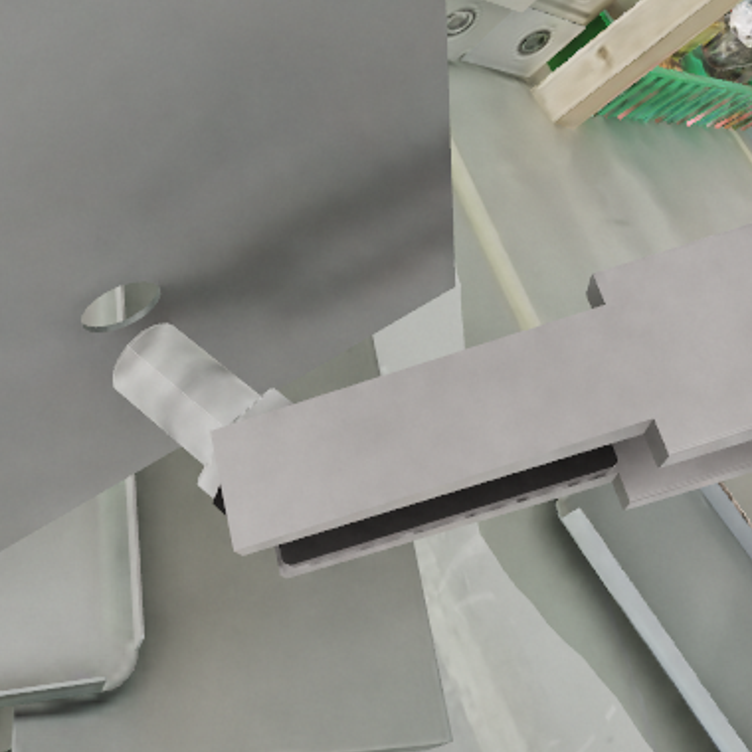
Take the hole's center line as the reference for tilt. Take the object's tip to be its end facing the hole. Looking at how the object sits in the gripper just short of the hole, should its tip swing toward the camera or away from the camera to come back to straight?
Its tip should swing 4° toward the camera.
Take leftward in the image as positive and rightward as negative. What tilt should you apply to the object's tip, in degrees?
-21°
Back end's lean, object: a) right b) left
a
